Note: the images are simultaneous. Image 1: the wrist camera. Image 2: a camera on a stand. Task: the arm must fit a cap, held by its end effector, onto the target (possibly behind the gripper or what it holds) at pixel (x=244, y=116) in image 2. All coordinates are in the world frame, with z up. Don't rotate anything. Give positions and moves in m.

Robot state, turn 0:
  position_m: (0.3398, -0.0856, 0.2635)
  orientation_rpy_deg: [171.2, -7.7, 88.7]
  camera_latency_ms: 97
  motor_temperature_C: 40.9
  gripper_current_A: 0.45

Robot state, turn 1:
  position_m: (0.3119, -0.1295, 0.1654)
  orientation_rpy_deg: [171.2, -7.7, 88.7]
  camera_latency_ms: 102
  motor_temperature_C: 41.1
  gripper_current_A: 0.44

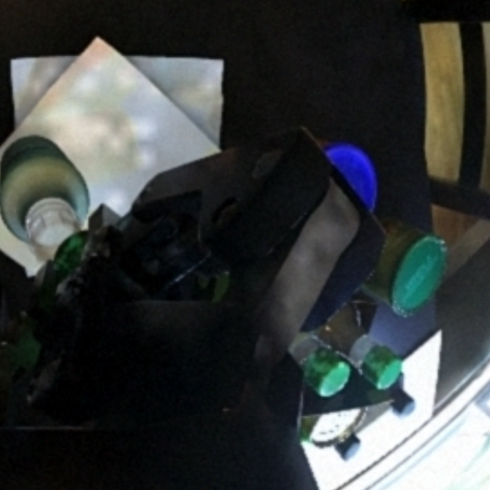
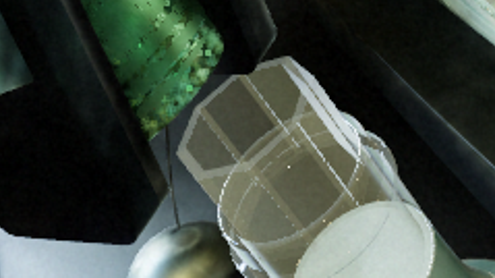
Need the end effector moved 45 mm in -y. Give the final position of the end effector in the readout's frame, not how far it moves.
(0.3119, -0.1745, 0.1654)

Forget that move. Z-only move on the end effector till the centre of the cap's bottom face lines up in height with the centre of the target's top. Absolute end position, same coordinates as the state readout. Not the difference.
(0.3119, -0.1295, 0.1565)

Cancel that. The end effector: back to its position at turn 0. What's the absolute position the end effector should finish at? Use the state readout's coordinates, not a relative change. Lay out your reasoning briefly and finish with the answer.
Now at (0.3119, -0.1295, 0.1654)
Move by (0.0279, 0.0439, 0.0981)
x: 0.3119 + 0.0279 = 0.3398
y: -0.1295 + 0.0439 = -0.0856
z: 0.1654 + 0.0981 = 0.2635
Final answer: (0.3398, -0.0856, 0.2635)
